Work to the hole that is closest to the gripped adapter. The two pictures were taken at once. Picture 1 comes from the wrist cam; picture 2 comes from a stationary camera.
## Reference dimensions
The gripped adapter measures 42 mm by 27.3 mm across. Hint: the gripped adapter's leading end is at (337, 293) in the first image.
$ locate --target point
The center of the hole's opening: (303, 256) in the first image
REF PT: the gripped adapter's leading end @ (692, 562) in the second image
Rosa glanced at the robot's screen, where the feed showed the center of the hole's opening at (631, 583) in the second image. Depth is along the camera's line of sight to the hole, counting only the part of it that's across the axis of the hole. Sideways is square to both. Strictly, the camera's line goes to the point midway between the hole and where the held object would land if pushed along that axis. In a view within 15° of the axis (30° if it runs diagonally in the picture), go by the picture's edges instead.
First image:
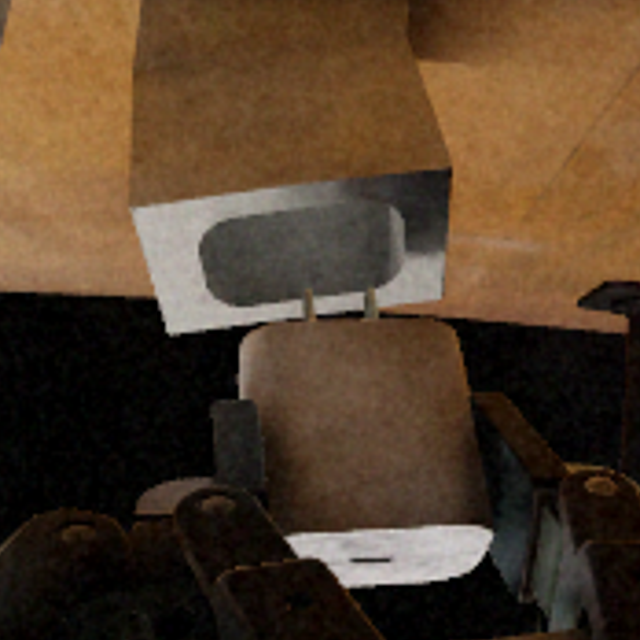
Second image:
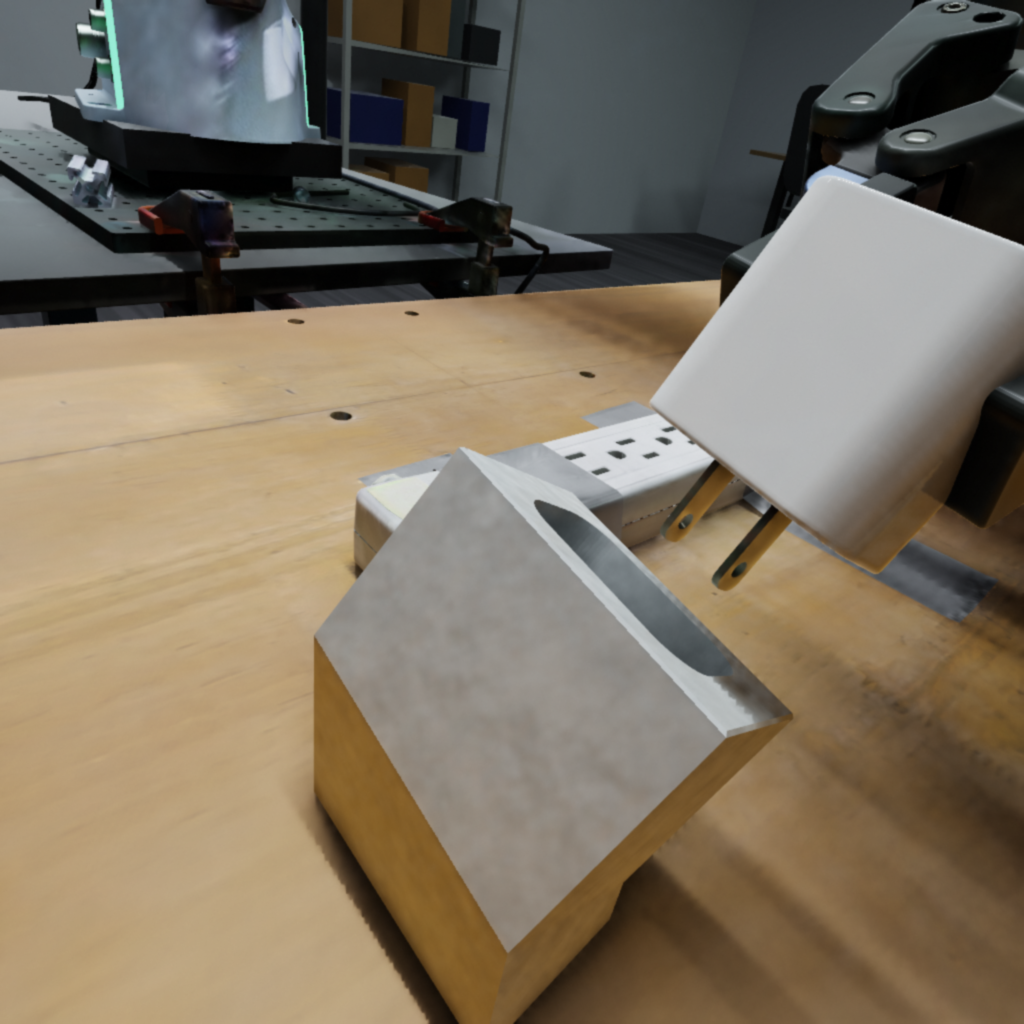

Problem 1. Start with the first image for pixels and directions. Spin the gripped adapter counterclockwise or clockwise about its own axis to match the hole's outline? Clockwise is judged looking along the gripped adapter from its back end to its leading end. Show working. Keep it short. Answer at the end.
Across its leading end, its midline runs from (303, 293) to (371, 292)
Matched to the hole, that would run from (303, 296) to (372, 289)
So it's rolled about 8° clockwise
Answer: counterclockwise
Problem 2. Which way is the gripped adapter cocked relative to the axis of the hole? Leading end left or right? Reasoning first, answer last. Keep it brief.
Leading end at (337, 293)
50 mm back along its center line: (367, 520)
If it were straight, that would be at (375, 512)
The difference has a component of 9.3 px left
At about 5.69 px/mm, that's 9.3 / 5.69 = 1.6 mm
Its back end leans asin(1.6 / 50) = 2° that way, so its leading end points right
Answer: right
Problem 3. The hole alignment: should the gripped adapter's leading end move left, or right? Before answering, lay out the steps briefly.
Leading end at (337, 293), hole at (303, 256)
Gap along the axis ≈ 10.1 mm
Pushed straight in, it lands at (331, 257)
Its miss has a component of 27.1 px right
Scale that way ≈ 4.75 px/mm
Offset = 27.1 / 4.75 = 5.7 mm
Answer: left
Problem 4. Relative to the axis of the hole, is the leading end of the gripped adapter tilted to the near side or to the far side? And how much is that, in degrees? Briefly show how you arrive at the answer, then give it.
If it were straight, the gripped adapter would be seen about 50° from end-on
It's seen about 53° from end-on
Its back end leans 53 - 50 = 3° to the far side, so its leading end points to the near side
Answer: 3° to the near side
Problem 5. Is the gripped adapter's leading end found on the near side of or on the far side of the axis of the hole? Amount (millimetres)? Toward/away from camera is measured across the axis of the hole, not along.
1.7 mm to the far side
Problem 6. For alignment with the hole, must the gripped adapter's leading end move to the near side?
yes
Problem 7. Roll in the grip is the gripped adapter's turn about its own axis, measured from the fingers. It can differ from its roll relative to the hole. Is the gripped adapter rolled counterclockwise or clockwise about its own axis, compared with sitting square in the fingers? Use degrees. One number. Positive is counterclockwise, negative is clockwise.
0
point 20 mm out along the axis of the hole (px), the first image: (315, 330)
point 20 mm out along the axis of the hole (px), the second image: (709, 496)
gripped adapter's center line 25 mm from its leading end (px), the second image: (793, 440)
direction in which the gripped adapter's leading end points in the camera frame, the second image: [-0.56, 0.78, 0.27]
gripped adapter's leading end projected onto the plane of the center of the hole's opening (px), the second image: (651, 606)
